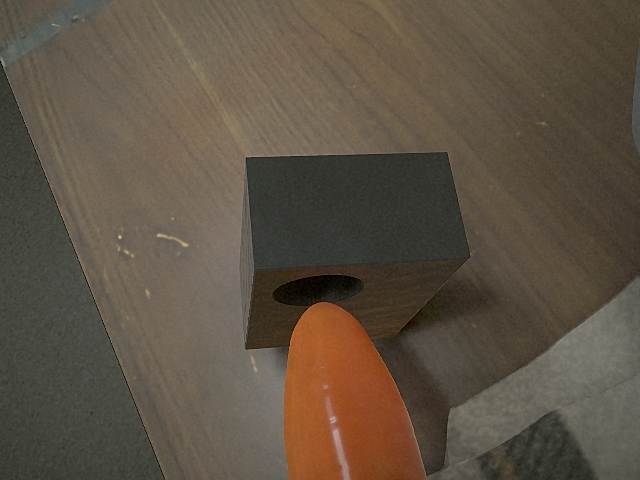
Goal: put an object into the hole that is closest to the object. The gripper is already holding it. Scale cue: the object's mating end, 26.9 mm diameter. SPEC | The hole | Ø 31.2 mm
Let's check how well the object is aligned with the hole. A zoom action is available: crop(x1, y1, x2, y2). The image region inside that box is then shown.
crop(160, 180, 460, 480)
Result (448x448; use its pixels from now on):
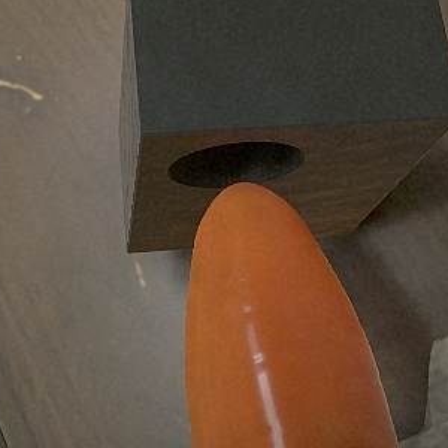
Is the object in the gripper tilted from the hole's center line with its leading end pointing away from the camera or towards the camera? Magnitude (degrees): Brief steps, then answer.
If it were straight, the object would be seen about 73° from end-on
It's seen about 73° from end-on
Its tail end leans 73 - 73 = 0°
=> 0°
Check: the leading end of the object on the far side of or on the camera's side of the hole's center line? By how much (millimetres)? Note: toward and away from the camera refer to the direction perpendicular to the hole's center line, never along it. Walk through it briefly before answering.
Leading end at x=238, y=184, hole at x=236, y=166
Gap along the axis ≈ 5.7 mm
Pushed straight in, it lands at x=235, y=159
Its miss has a component of 6.9 px towards the camera
Scale that way ≈ 1.43 px/mm
Offset = 6.9 / 1.43 = 4.8 mm
=> 4.8 mm to the camera's side
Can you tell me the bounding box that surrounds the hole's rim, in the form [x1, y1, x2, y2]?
[167, 141, 304, 188]
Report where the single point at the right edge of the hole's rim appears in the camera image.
x=306, y=158
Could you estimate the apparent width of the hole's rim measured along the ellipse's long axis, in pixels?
138
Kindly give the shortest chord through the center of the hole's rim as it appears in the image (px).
44
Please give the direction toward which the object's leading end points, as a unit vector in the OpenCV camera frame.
[-0.20, -0.90, 0.39]
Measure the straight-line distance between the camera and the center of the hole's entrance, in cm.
20.4 cm
